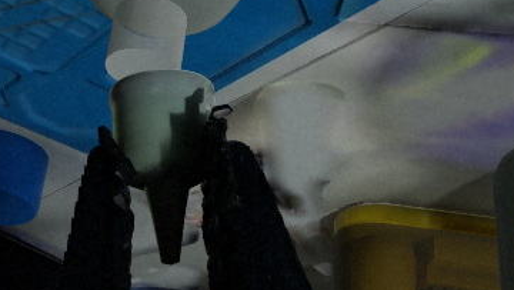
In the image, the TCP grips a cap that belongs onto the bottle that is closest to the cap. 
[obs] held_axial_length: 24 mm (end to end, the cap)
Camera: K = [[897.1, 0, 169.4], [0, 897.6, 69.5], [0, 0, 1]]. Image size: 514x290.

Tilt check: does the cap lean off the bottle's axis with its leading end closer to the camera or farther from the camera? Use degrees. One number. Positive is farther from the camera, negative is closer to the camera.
-5
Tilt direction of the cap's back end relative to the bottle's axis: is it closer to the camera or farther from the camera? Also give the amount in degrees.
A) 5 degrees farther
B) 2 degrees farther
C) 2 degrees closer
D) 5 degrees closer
A
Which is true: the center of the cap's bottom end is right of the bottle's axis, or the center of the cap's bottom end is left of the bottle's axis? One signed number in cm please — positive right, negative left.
0.32
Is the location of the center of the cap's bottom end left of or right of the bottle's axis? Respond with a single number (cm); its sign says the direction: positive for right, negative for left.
0.32
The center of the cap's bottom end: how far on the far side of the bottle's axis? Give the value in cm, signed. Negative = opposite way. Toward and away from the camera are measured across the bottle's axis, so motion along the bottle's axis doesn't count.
-0.09
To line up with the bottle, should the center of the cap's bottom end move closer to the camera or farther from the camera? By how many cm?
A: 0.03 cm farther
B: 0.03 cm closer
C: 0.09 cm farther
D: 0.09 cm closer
C
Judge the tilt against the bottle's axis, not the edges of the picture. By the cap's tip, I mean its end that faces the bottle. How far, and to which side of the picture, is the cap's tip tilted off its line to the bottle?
10° to the left
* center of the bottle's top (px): [142, 69]
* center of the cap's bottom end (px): [161, 92]
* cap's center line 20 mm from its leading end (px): [169, 232]
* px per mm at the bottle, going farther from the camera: 3.7
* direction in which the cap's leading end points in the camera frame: [-0.06, -0.89, 0.45]
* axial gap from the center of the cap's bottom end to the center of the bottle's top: 0.39 cm
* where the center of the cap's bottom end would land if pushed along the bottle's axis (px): [165, 69]
